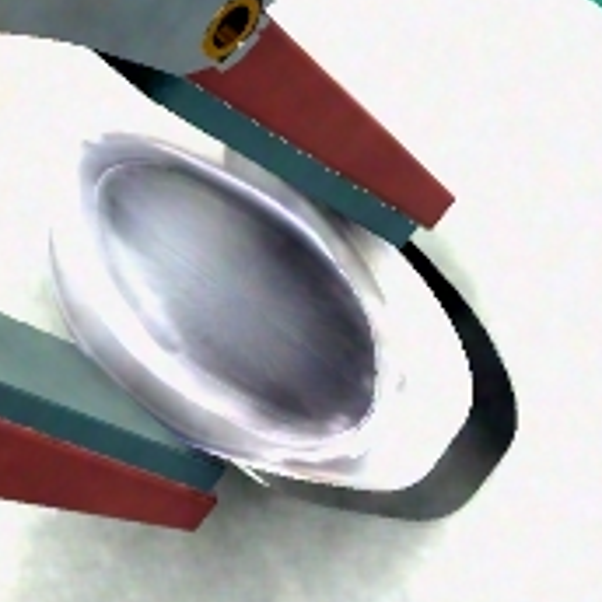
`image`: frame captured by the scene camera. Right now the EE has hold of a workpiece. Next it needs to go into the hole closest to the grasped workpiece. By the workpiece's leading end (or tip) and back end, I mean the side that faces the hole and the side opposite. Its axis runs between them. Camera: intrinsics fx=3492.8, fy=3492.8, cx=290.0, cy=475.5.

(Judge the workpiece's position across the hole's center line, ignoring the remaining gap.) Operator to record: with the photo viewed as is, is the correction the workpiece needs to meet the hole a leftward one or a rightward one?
Rightward
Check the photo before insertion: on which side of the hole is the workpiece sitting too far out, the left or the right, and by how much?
The left, 1.7 mm
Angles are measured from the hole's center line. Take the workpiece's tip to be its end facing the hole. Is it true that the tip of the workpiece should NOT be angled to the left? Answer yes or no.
no
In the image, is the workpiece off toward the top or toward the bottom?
Top
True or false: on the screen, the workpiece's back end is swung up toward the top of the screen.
False
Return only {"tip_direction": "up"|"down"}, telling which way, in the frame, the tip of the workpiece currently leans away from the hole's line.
{"tip_direction": "up"}
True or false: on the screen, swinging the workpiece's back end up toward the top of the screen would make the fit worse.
False
